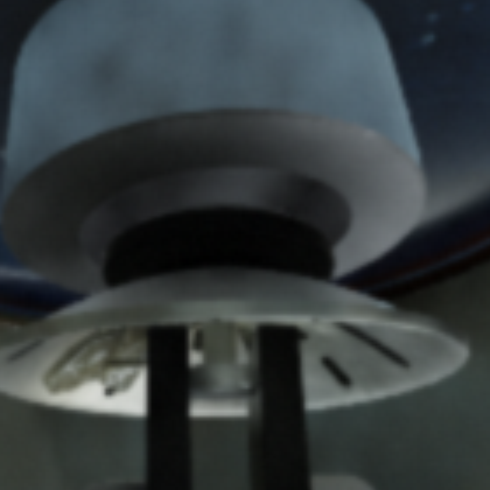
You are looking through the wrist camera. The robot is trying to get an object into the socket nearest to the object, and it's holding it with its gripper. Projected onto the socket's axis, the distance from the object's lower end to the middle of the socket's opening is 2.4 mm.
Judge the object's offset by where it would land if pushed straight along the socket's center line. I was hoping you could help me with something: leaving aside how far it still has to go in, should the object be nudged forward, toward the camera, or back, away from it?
back

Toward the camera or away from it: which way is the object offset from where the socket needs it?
Toward
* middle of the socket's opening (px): (216, 237)
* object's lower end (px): (217, 244)
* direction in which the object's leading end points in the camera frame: [-0.03, -0.93, 0.37]
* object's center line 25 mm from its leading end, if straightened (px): (229, 377)
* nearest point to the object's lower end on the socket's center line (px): (217, 249)
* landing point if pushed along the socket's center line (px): (216, 232)
